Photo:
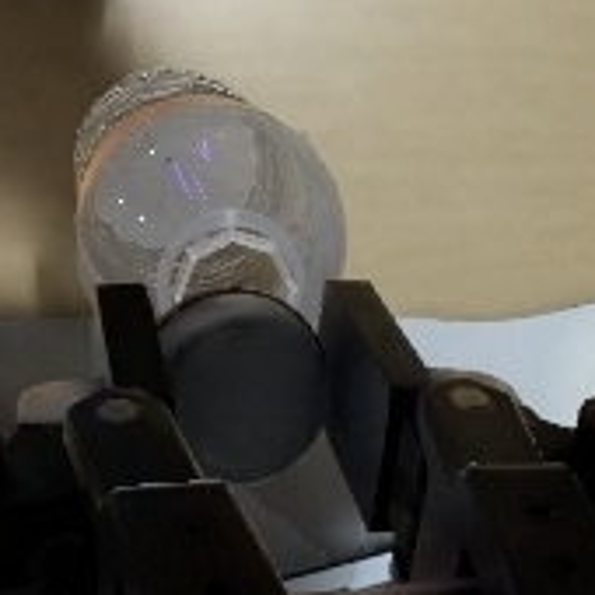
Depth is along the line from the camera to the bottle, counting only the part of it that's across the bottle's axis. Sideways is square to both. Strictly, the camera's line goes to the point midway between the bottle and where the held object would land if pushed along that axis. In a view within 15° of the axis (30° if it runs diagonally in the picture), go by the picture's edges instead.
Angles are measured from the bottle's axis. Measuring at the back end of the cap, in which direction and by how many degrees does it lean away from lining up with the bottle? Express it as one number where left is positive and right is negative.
-5.1°
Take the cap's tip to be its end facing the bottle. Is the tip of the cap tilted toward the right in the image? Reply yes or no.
no
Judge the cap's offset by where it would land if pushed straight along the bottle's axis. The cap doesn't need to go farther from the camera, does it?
Yes, it does.
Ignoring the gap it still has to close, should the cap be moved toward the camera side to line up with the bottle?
No
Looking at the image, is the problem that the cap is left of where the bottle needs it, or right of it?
It's left of it.
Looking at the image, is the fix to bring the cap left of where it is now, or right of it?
The fix is to bring it right.
